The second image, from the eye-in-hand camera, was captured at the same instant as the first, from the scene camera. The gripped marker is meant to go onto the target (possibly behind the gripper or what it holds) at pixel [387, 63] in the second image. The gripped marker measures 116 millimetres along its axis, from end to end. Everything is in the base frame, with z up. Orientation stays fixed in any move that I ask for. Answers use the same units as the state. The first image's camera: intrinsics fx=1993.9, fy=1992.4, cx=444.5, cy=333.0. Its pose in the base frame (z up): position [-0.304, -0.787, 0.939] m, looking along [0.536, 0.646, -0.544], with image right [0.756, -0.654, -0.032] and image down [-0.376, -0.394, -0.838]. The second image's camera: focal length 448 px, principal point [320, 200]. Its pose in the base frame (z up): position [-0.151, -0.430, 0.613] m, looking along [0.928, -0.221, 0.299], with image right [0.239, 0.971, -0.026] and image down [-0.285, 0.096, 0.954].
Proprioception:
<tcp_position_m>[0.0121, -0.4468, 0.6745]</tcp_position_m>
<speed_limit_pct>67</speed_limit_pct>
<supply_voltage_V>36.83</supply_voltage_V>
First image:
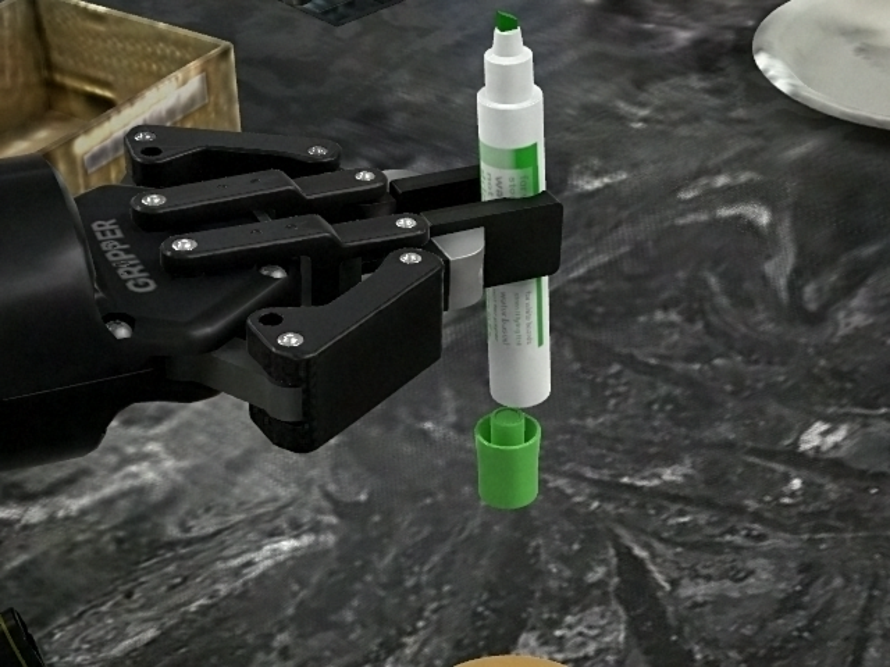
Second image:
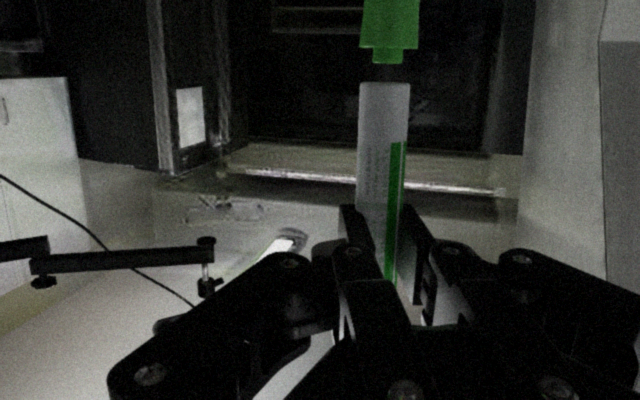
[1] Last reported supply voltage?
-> 36.83 V
